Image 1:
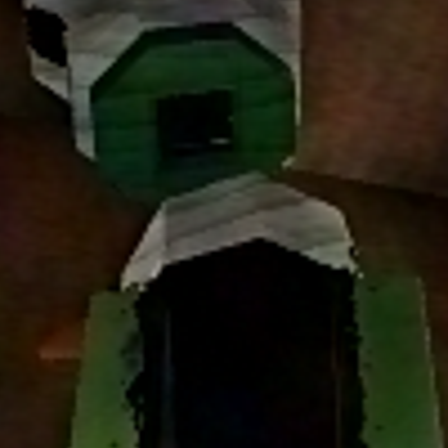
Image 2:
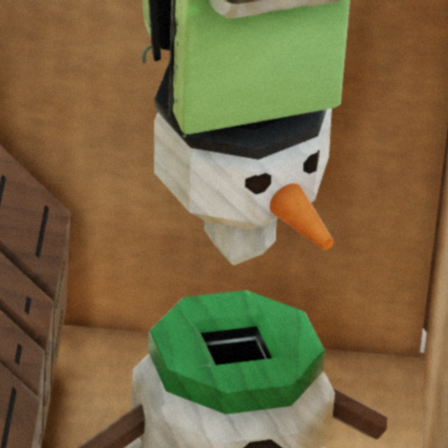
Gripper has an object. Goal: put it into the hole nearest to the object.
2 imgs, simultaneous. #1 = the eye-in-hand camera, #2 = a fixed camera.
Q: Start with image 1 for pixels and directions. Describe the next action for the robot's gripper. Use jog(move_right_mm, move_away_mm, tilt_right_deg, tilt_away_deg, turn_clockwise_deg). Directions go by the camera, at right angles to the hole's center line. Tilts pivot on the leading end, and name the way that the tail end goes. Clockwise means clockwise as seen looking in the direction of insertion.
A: jog(-2.8, -0.7, 6, 6, 16)
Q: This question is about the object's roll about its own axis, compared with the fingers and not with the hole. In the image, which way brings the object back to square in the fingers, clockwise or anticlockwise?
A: clockwise
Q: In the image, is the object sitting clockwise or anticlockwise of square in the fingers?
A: anticlockwise
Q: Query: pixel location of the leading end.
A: (239, 196)
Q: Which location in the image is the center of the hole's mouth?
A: (196, 130)
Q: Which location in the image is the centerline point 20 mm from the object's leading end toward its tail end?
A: (246, 294)
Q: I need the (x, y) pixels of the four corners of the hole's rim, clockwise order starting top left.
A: (152, 99), (236, 89), (239, 160), (157, 169)
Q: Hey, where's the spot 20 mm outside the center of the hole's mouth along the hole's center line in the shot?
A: (222, 225)
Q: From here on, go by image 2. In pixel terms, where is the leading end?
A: (239, 249)
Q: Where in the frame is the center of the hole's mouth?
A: (237, 339)
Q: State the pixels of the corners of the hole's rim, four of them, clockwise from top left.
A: (195, 323), (259, 316), (279, 355), (214, 363)
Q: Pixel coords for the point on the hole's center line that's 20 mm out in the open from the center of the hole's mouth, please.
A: (245, 231)
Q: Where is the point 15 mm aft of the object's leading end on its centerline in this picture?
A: (241, 175)
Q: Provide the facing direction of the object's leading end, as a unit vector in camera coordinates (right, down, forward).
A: [-0.04, 0.72, 0.69]
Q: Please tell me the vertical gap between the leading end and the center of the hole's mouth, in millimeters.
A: 14.6
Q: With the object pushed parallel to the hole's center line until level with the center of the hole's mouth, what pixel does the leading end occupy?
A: (233, 328)
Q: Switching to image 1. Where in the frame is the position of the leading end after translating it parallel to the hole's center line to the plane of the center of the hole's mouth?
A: (219, 128)
